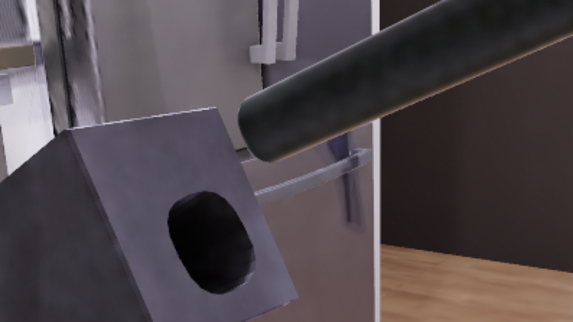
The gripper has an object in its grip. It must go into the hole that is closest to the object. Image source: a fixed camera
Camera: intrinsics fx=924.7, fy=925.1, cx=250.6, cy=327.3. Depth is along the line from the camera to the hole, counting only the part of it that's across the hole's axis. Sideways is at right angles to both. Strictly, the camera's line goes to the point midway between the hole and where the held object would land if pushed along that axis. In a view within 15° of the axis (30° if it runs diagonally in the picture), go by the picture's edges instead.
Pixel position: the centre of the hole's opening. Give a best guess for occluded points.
x=213, y=241

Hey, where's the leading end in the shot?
x=256, y=132

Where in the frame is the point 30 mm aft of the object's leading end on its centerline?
x=497, y=21

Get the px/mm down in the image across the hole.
8.1

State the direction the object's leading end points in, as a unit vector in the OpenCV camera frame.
[-0.73, 0.20, 0.66]

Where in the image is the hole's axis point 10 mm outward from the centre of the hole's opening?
x=267, y=211

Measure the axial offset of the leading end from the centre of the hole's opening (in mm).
14.6 mm

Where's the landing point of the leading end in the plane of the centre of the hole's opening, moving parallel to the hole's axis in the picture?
x=177, y=184

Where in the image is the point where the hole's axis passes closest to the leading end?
x=295, y=196

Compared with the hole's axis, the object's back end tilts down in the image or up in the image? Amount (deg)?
down, 7 degrees

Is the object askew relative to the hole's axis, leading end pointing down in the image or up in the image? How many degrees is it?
up, 7 degrees

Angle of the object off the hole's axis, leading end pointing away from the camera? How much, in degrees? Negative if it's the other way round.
-1

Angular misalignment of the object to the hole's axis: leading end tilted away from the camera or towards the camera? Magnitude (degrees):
towards, 1 degree

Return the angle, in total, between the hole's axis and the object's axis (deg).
7 degrees
